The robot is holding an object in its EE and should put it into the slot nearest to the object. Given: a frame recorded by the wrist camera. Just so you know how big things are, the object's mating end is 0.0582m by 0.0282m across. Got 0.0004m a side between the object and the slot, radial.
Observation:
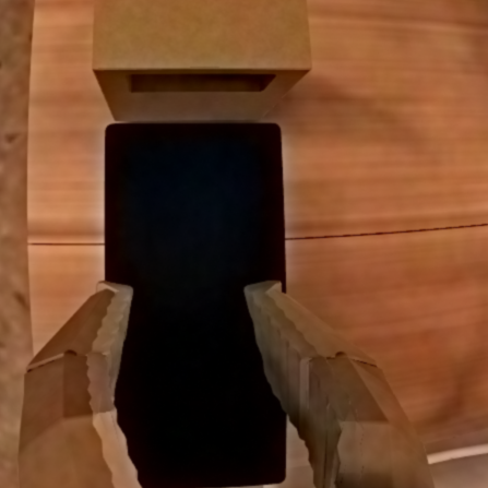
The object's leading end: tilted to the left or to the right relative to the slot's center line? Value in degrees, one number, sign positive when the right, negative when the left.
0
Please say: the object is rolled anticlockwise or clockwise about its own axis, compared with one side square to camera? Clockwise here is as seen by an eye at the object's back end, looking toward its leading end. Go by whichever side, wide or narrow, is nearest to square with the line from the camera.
clockwise
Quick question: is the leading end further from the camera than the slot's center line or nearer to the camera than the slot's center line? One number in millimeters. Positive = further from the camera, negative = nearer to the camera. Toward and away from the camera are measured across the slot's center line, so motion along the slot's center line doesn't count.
-28.9
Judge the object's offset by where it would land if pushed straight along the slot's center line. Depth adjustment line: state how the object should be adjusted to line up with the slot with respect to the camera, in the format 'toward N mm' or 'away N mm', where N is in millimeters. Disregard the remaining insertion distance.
away 28.9 mm
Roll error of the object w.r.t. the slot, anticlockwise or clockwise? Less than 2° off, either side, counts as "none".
none
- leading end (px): (191, 128)
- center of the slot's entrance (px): (199, 83)
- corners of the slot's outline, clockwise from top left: (125, 74), (277, 74), (262, 91), (129, 92)
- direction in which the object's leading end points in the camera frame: [-0.02, -0.99, 0.14]
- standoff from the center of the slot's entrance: 23.8 mm
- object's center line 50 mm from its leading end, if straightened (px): (195, 273)
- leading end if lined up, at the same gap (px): (200, 140)
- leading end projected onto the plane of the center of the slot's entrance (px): (190, 63)
